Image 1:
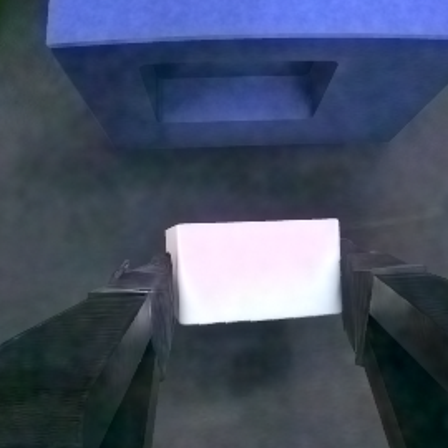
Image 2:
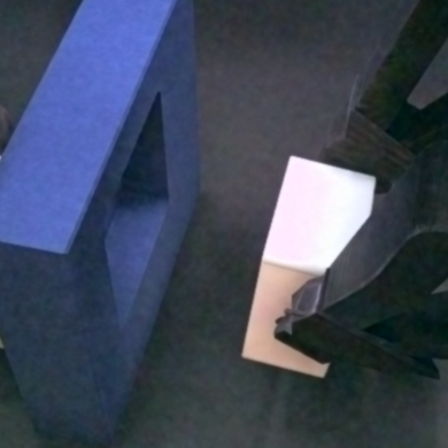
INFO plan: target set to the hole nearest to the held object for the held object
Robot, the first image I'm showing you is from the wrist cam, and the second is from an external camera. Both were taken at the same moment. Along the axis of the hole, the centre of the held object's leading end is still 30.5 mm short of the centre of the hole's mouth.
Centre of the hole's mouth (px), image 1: (237, 95)
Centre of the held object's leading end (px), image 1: (245, 224)
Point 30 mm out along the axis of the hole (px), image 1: (242, 218)
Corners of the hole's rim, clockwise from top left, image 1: (137, 64), (341, 59), (311, 118), (157, 123)
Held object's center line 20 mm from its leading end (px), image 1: (248, 306)
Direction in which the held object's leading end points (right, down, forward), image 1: [-0.04, -1.00, 0.09]
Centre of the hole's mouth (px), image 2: (140, 213)
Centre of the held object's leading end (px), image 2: (265, 255)
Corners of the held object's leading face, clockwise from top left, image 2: (291, 149), (268, 256), (239, 362), (262, 255)
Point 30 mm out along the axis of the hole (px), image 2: (264, 237)
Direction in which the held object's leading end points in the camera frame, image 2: [-0.97, -0.24, 0.02]
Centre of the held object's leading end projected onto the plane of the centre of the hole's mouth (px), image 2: (143, 232)
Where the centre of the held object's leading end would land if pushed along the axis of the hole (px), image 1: (239, 105)
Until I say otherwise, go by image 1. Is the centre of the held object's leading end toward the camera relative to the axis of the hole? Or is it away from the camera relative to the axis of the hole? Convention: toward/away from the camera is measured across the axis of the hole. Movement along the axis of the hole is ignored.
Away
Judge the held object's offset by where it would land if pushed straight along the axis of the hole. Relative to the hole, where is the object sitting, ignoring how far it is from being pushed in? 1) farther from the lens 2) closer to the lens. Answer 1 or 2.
1
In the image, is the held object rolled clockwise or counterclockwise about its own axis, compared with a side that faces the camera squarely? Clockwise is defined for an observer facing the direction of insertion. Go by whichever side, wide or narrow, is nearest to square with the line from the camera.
Clockwise
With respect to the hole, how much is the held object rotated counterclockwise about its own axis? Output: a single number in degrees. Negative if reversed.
-8.4
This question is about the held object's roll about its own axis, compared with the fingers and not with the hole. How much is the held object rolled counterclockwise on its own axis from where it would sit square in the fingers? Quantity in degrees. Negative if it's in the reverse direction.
-8.5
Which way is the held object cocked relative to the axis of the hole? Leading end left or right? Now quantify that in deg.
0.0°
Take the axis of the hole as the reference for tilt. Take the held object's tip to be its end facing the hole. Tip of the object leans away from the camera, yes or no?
No
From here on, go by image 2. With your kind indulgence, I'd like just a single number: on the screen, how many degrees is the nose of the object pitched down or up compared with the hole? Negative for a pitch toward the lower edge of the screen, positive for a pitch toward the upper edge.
+2.8°
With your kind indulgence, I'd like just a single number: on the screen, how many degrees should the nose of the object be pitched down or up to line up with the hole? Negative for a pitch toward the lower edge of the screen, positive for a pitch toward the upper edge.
-2.8°
